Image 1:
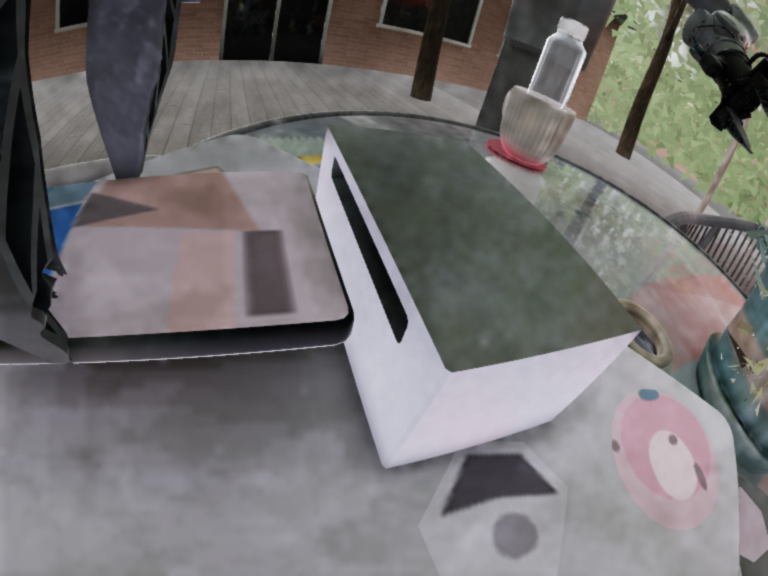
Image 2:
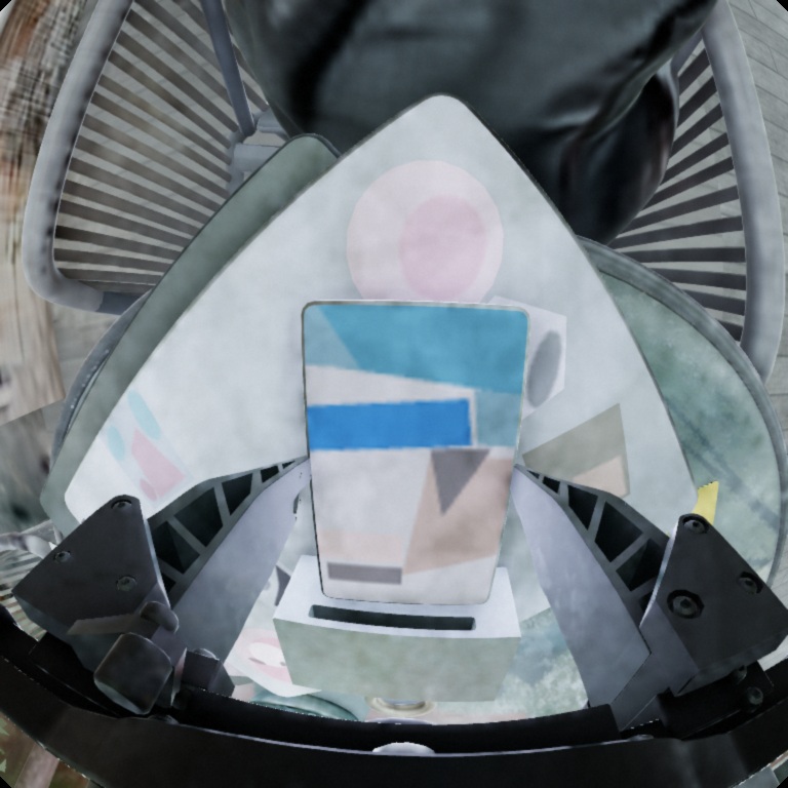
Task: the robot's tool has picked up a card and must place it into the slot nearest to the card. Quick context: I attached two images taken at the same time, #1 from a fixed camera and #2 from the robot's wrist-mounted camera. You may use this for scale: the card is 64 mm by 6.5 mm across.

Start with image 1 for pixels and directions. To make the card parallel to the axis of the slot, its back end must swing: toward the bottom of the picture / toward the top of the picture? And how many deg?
Up, 0.9°
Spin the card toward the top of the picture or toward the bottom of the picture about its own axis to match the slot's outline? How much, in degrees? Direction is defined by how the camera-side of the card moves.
Down, 1.7°
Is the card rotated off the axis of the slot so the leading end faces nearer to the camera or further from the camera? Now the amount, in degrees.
Nearer, 0.2°
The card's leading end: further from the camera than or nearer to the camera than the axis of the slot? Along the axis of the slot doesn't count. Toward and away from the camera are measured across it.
Further
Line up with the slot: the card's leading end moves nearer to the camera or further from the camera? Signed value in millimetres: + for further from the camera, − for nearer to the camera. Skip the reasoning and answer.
-7.3
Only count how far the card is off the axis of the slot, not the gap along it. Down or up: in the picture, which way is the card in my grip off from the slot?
down
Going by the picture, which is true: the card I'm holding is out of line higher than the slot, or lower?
lower
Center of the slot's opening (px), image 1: [358, 226]
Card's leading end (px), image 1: [324, 236]
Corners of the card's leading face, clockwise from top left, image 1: [308, 171], [359, 319], [354, 341], [306, 189]
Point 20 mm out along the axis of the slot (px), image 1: [272, 226]
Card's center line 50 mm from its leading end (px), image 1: [124, 246]
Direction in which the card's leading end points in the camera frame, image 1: [0.93, -0.06, 0.36]
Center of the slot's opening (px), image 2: [391, 620]
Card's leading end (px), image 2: [405, 599]
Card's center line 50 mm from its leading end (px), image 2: [410, 490]
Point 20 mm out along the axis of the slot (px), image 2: [392, 585]
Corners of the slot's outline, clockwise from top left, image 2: [311, 604], [475, 617], [476, 630], [307, 616]
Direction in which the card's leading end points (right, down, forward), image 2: [-0.02, 0.96, 0.27]
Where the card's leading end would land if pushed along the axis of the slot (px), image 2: [404, 609]
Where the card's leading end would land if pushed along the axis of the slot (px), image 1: [349, 236]
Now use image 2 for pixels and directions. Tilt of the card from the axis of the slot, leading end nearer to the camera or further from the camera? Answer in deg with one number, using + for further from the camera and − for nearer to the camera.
-0.9
